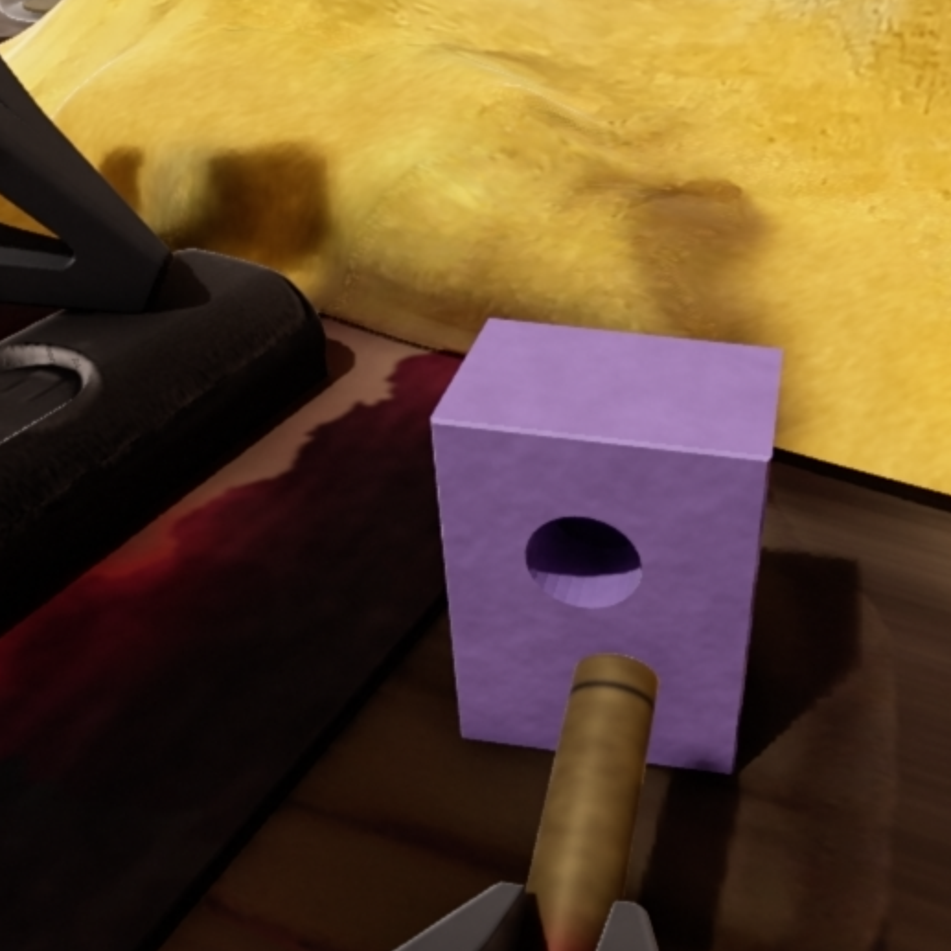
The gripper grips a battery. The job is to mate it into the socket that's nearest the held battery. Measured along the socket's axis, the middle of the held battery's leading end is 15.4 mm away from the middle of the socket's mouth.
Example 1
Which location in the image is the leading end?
(619, 664)

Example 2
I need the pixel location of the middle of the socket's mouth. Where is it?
(583, 563)

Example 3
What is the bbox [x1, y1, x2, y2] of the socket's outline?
[525, 516, 641, 608]

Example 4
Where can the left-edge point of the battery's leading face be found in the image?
(578, 655)

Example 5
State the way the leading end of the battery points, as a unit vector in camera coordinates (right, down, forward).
[0.13, -0.76, 0.64]

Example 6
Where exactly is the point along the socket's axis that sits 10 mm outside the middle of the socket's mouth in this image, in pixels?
(567, 615)

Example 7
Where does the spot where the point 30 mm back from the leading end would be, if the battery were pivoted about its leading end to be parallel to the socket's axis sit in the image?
(566, 883)

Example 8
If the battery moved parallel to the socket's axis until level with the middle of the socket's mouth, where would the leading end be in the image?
(639, 580)

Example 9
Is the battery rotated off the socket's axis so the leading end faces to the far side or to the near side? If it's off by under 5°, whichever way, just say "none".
Near side

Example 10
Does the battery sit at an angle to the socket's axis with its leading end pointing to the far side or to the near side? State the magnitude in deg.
Near side, 15.0°
